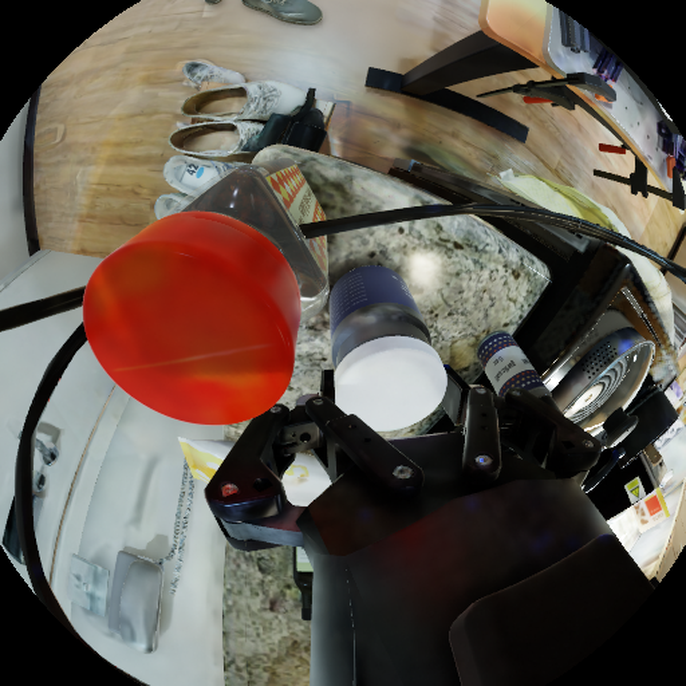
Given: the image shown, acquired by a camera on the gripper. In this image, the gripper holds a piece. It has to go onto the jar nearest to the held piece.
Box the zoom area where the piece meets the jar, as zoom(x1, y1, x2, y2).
zoom(280, 290, 480, 490)
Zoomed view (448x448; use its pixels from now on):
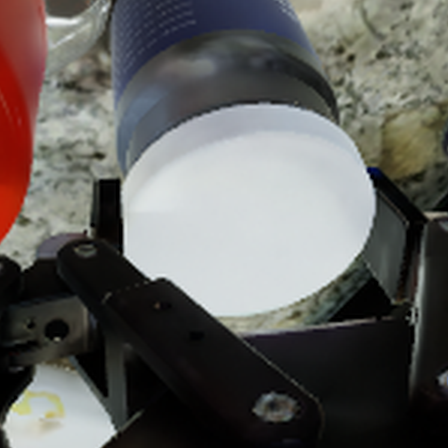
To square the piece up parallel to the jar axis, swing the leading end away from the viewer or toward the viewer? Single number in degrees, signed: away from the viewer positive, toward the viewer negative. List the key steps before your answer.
If it were straight, the piece would be seen about 51° from end-on
It's seen about 44° from end-on
Its rear end leans 51 - 44 = 7° toward the viewer, so its leading end points away from the viewer
=> -7
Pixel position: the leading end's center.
[244, 208]
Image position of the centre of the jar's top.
[239, 183]
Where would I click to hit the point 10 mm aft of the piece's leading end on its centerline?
[250, 235]
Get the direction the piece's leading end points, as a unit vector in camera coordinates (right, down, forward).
[-0.03, -0.57, 0.82]
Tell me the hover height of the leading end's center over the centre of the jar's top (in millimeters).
5.4 mm
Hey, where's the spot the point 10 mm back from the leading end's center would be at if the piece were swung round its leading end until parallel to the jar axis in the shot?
[251, 237]
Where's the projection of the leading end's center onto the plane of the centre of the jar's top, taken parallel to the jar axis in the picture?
[240, 192]
